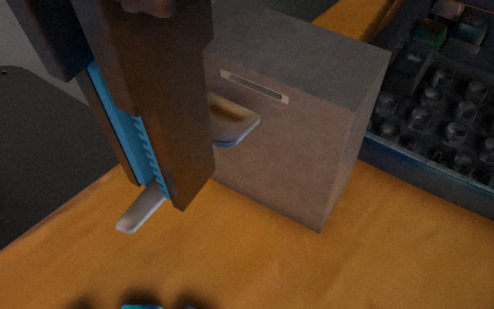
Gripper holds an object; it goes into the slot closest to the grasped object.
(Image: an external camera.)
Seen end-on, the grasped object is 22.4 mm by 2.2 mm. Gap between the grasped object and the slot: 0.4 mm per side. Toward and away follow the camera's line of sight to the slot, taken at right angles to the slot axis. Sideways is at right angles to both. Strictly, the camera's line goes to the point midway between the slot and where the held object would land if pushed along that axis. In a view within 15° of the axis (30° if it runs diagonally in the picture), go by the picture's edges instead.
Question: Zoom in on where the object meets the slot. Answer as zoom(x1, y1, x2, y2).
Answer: zoom(50, 30, 320, 300)
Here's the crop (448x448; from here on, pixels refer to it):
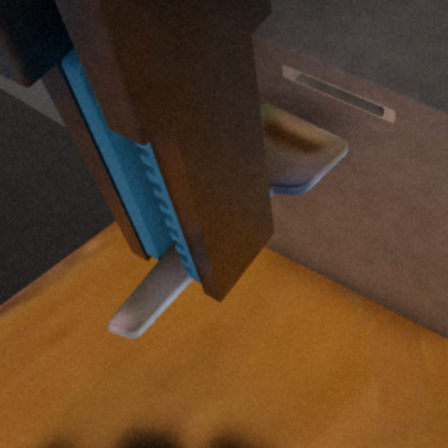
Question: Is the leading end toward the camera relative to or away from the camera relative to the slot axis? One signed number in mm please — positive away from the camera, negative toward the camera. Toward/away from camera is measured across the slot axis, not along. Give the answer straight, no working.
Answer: -1
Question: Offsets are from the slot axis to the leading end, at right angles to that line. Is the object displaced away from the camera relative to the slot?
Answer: No
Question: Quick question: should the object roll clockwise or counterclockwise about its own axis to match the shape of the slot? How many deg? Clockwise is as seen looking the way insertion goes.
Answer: 1° clockwise
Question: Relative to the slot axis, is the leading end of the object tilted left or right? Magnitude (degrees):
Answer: 1° right
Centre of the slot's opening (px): (337, 93)
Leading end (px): (306, 122)
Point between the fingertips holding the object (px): (202, 239)
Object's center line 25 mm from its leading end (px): (237, 198)
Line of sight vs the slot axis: 50°
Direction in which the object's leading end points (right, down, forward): [0.52, -0.65, 0.56]
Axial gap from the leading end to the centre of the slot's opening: 12 mm
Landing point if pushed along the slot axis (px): (336, 87)
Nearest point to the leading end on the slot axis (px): (308, 127)
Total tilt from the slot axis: 2°
